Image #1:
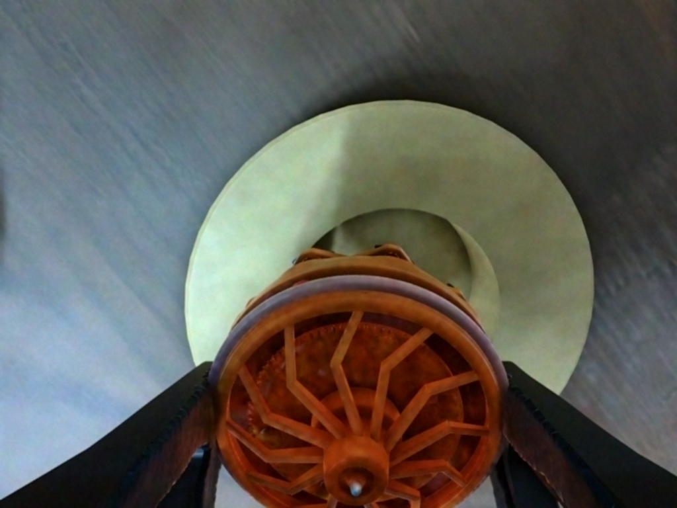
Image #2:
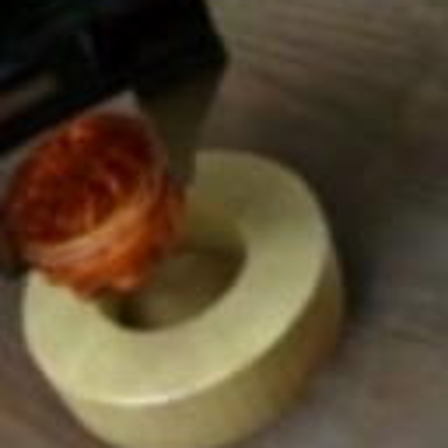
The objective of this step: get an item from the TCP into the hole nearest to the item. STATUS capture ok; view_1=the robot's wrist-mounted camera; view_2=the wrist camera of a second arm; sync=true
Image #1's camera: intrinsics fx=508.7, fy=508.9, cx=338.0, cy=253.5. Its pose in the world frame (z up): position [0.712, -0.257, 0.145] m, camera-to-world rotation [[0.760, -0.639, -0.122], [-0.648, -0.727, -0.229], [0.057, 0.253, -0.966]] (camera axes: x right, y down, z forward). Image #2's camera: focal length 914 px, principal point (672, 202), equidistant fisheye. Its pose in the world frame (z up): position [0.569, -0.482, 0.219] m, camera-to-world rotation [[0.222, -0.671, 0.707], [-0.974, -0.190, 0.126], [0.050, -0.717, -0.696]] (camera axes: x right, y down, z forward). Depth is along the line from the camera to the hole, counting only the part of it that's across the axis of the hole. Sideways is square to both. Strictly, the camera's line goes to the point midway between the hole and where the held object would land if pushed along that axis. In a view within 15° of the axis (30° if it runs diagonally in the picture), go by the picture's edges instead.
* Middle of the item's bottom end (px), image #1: (356, 352)
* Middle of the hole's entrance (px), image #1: (393, 315)
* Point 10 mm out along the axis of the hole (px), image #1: (400, 331)
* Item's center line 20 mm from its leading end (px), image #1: (356, 413)
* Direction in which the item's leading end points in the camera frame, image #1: [0.04, -0.34, 0.94]
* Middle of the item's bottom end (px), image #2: (112, 230)
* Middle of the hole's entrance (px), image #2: (167, 262)
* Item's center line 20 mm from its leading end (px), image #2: (82, 185)
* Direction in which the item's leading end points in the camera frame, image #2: [-0.03, 0.62, 0.78]
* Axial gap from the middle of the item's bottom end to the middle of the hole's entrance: 20 mm
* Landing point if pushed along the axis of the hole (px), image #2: (136, 277)
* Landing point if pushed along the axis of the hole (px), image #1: (349, 316)

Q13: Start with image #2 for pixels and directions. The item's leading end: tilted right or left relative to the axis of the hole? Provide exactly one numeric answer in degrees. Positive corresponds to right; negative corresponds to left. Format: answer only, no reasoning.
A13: 6

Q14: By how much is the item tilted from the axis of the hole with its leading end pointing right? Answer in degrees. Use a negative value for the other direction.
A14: 6

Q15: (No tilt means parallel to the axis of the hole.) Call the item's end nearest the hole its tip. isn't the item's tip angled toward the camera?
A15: no

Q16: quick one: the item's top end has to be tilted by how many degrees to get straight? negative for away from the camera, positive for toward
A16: -5°

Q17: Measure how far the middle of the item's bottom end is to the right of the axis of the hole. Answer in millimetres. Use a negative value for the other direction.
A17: -11

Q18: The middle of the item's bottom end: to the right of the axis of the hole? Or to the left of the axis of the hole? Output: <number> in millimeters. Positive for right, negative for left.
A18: -11
